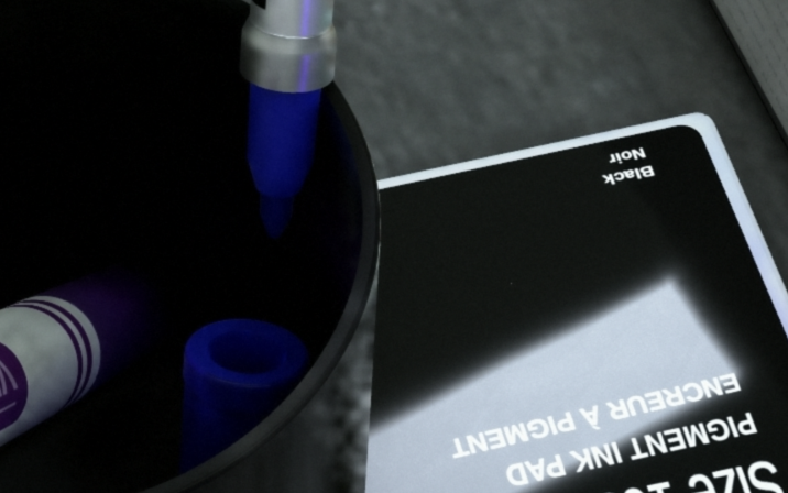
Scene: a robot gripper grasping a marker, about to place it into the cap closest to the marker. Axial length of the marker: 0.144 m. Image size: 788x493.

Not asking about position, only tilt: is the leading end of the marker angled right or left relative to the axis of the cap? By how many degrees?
1° right
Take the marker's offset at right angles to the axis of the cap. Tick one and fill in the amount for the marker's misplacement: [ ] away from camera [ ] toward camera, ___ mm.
Away from camera, 3 mm
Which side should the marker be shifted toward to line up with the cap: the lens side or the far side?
the lens side
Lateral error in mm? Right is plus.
2 mm
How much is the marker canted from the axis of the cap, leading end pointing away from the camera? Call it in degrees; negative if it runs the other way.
-1
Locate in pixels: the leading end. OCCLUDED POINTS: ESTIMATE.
(274, 235)
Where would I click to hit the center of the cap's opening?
(247, 351)
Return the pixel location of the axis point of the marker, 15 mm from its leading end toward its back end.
(282, 129)
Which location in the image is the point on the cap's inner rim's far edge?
(249, 331)
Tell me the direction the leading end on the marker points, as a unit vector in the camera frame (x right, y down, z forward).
[-0.09, 0.87, 0.48]
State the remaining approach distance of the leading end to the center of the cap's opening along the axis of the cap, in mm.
16 mm
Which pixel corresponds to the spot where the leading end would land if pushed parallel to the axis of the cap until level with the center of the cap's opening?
(264, 340)
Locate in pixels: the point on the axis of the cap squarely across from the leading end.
(256, 246)
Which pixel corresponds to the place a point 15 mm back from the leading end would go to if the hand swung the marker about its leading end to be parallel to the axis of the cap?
(283, 130)
